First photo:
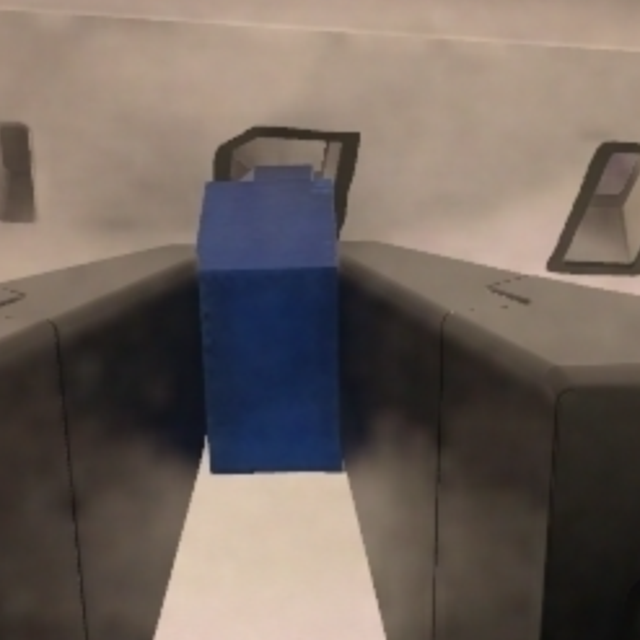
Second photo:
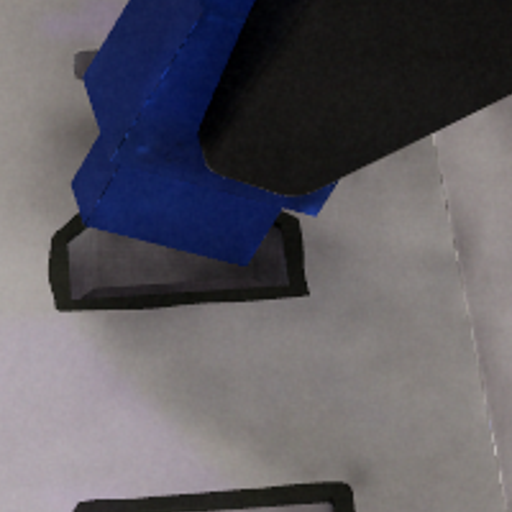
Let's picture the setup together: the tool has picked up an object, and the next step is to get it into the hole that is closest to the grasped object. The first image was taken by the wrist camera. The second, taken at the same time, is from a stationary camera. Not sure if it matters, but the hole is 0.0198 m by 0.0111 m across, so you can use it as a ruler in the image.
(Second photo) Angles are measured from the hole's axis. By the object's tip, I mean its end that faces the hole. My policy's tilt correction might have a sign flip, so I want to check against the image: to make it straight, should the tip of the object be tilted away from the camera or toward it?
The tip should be tilted away from the camera.
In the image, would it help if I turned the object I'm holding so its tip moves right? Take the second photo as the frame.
Yes
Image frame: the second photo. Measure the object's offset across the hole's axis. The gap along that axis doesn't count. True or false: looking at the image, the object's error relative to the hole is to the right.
False
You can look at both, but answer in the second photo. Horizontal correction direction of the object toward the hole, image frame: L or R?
R
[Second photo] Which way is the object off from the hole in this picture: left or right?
left
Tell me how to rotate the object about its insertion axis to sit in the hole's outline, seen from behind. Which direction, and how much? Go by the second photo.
Clockwise, 8 degrees
